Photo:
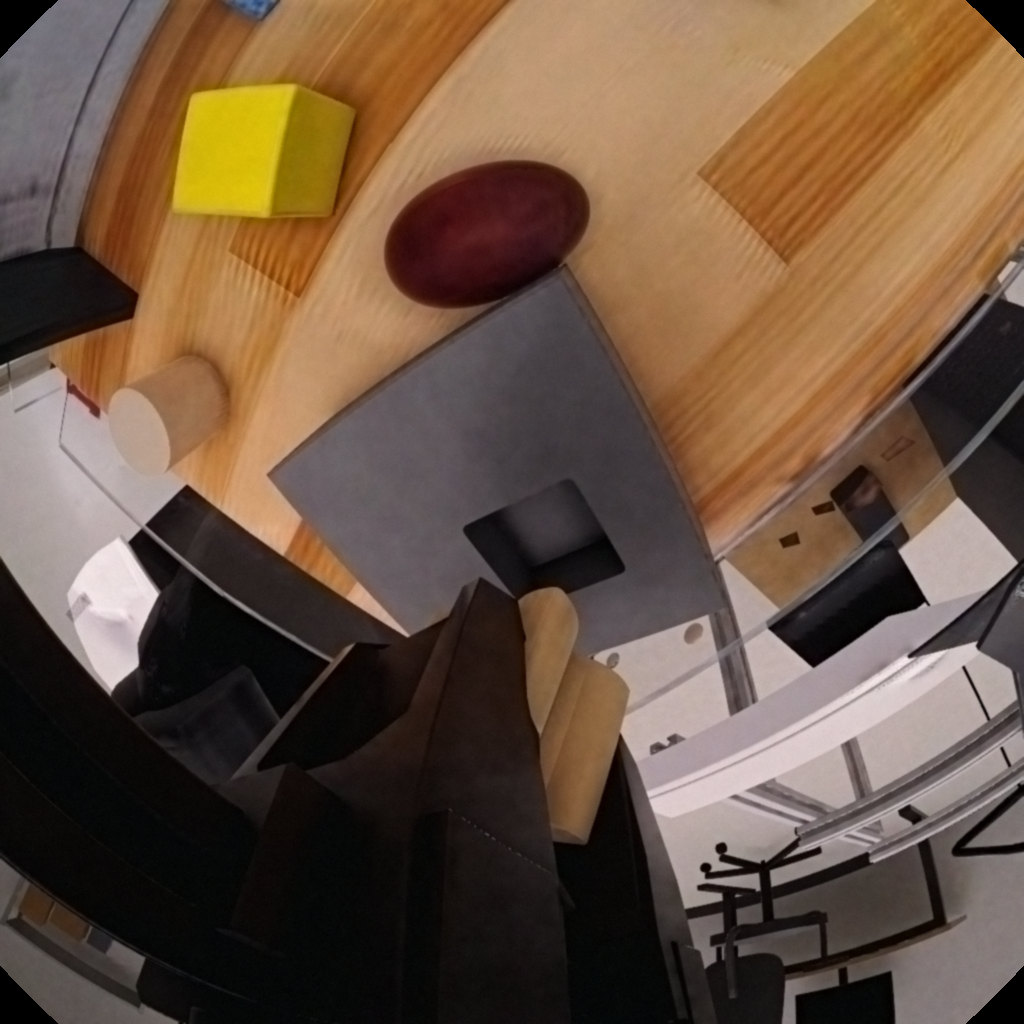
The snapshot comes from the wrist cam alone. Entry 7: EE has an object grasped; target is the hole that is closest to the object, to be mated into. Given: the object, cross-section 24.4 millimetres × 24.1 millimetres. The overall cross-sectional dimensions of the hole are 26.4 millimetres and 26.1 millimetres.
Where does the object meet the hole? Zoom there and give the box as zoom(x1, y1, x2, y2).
zoom(300, 400, 780, 880)
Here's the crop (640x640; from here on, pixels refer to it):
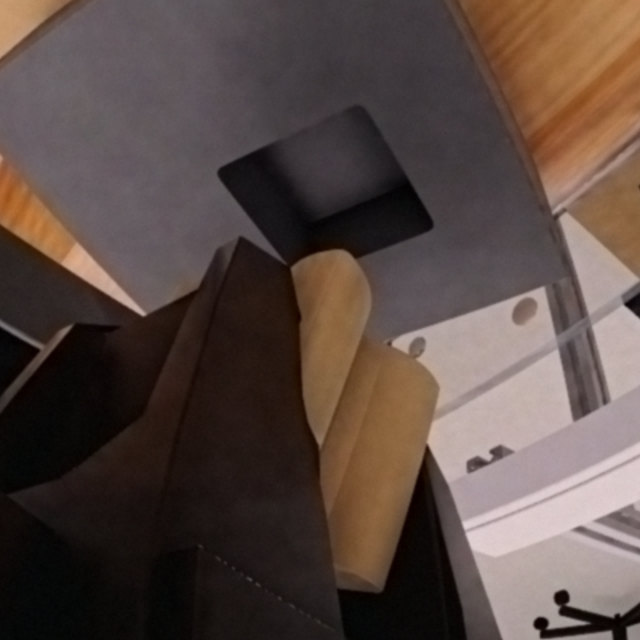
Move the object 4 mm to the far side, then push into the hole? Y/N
No. Tilt the object's tail end 12.1° right and 4.2° to the near side, pivoting on its leading end. Then make that move, and push it straight in.
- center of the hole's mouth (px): (326, 200)
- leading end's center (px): (308, 338)
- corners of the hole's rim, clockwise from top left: (212, 170), (361, 100), (437, 228), (298, 279)
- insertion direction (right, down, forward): [0.14, -0.54, 0.83]
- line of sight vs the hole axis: 37.7°
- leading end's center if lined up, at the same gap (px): (304, 359)
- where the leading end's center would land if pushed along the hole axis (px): (329, 179)
